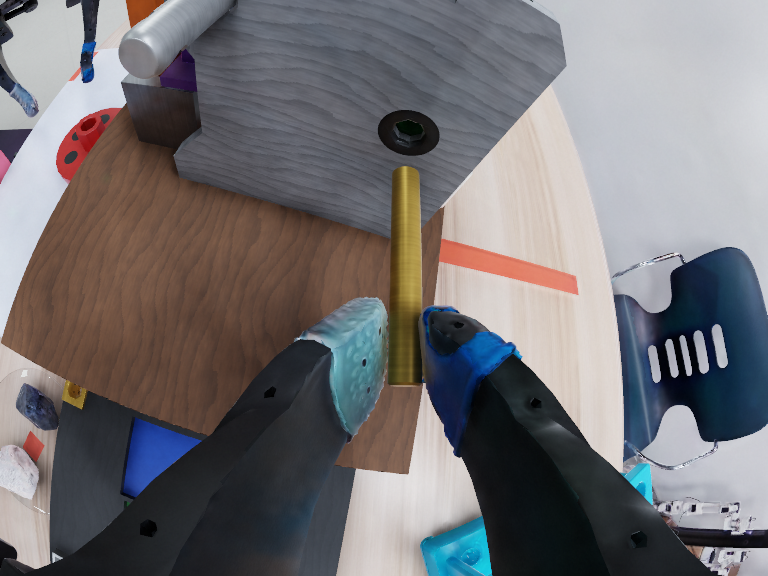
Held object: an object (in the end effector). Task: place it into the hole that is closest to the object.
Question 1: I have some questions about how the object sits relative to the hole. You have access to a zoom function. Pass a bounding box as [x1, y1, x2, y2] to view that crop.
[280, 100, 510, 330]
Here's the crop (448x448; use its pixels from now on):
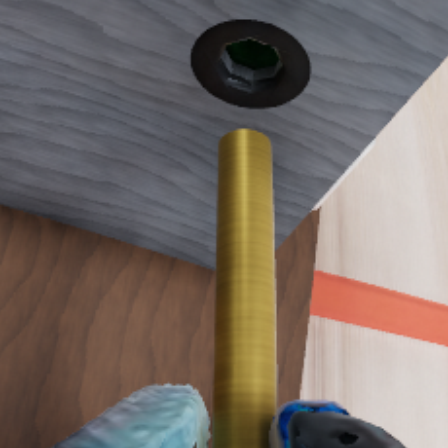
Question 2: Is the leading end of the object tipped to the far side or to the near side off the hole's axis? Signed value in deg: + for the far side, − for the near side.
-2
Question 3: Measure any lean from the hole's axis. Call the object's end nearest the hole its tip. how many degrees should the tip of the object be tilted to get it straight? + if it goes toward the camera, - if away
-2°
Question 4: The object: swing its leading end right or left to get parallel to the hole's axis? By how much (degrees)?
Right, 10°
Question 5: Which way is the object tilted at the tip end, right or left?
Left
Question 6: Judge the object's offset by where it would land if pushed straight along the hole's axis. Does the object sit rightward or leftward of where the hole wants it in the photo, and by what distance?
Rightward, 1.6 mm
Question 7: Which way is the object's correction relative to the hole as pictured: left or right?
Left
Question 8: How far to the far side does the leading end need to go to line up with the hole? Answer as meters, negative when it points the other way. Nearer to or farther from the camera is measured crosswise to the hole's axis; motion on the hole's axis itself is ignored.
-0.0082
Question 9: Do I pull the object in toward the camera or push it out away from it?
Pull it in toward the camera, 8.2 mm.
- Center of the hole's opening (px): (250, 65)
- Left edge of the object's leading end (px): (218, 140)
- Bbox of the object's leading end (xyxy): [218, 126, 271, 159]
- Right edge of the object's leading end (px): (270, 145)
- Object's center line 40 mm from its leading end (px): (245, 400)
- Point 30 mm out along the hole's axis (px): (214, 225)
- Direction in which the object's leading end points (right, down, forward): [0.03, -0.94, 0.34]
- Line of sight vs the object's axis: 51°
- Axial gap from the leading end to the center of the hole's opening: 0.0084 m
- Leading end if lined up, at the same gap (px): (242, 103)
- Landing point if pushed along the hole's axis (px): (252, 105)
